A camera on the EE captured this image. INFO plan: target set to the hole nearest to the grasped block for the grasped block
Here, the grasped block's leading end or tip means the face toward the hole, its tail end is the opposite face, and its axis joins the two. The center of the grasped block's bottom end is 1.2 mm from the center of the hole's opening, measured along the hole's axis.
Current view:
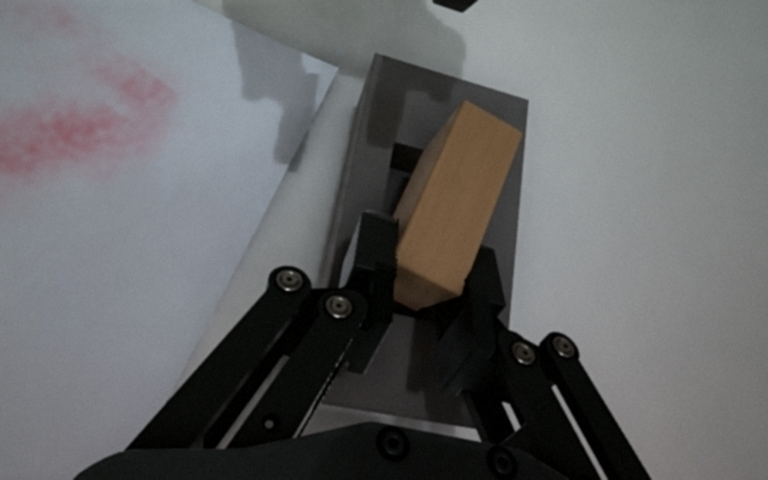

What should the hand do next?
Roll the grasped block 14.4 deg anticlockwise, as seen from its tail end. Then slide it straight in.

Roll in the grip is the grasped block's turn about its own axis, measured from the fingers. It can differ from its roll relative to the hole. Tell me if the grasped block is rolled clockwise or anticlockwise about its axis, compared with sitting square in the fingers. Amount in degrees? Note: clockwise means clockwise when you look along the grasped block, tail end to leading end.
12.2 deg clockwise

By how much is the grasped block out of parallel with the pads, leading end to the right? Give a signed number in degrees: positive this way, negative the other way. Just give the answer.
-0.3
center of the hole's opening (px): (417, 228)
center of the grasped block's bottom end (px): (420, 226)
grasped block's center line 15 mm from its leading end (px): (439, 210)
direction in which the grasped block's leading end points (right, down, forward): [-0.25, 0.25, 0.94]
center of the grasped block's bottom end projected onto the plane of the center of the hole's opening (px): (418, 228)
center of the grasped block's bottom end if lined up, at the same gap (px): (418, 227)
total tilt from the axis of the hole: 1.2 deg
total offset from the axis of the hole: 0.6 mm
